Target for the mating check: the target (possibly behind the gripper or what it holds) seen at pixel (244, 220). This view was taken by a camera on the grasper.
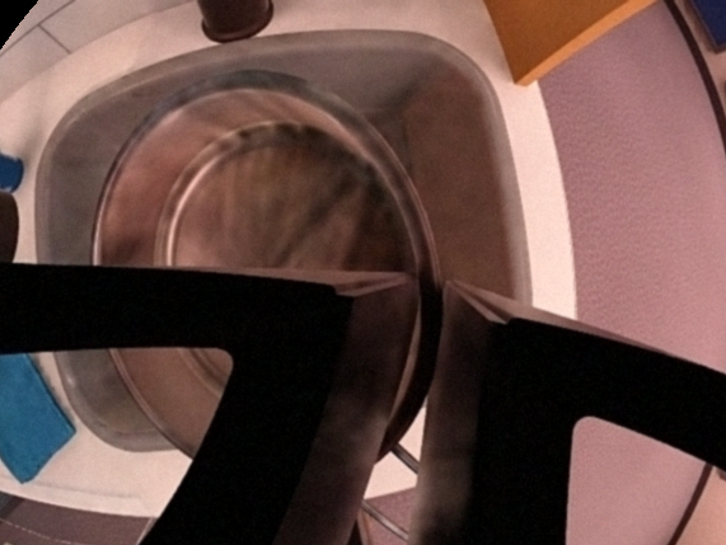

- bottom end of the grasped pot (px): (267, 281)
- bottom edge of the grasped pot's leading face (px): (285, 410)
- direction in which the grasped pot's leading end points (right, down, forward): [0.19, -0.24, 0.95]
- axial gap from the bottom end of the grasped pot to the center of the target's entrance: 30 mm
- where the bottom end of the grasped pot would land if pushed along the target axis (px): (279, 278)
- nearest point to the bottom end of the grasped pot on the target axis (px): (222, 206)

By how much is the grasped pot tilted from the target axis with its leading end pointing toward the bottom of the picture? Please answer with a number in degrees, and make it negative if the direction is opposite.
-7

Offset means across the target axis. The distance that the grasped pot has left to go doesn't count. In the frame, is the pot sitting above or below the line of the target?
Below

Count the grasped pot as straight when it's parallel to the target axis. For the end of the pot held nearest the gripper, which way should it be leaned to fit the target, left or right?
right
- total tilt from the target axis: 24°
